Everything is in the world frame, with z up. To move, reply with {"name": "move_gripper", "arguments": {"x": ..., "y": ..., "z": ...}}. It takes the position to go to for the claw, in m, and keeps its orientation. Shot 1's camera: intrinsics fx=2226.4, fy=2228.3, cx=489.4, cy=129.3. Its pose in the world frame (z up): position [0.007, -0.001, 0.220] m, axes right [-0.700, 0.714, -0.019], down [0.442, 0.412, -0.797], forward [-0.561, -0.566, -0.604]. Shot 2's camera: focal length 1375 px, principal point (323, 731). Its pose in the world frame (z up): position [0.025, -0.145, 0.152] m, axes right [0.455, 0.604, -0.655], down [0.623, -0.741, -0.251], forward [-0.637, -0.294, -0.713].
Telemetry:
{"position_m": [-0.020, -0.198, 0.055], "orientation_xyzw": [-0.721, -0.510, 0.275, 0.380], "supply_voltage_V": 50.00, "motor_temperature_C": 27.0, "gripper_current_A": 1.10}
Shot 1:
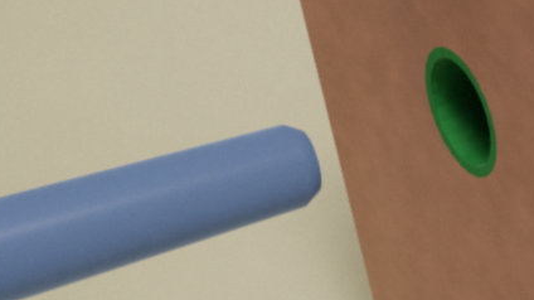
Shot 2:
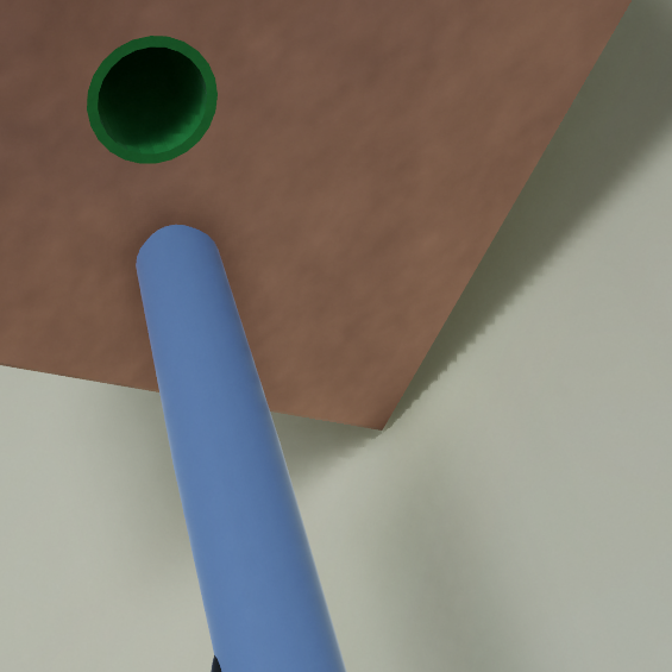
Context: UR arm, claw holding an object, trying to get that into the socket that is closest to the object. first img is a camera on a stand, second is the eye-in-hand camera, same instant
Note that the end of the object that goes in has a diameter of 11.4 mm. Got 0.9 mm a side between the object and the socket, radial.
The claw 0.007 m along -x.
{"name": "move_gripper", "arguments": {"x": -0.027, "y": -0.198, "z": 0.055}}
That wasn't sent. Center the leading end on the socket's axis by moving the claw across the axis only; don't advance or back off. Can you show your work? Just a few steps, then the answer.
Now at [-0.020, -0.198, 0.055]
Move by [0.002, 0.008, 0.005]
x: -0.020 + 0.002 = -0.018
y: -0.198 + 0.008 = -0.190
z: 0.055 + 0.005 = 0.060
Final answer: {"name": "move_gripper", "arguments": {"x": -0.018, "y": -0.190, "z": 0.060}}
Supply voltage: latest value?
50.00 V
